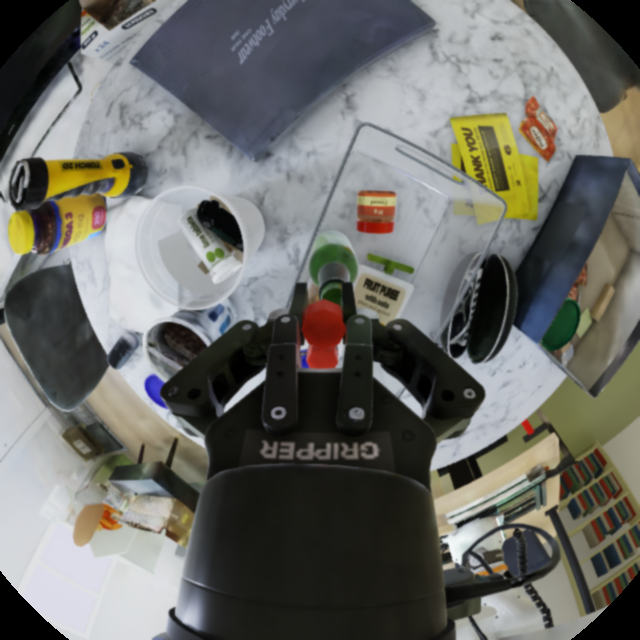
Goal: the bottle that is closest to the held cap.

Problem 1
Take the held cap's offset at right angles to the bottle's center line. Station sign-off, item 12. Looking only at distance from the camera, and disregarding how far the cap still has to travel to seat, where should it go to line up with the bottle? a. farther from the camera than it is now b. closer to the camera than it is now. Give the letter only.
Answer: a
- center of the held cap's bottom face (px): (324, 319)
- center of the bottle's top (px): (335, 302)
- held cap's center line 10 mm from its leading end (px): (323, 326)
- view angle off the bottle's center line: 22.3 deg
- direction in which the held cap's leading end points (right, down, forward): [0.03, -0.38, 0.92]
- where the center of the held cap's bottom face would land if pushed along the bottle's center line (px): (324, 299)
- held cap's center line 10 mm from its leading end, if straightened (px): (323, 327)
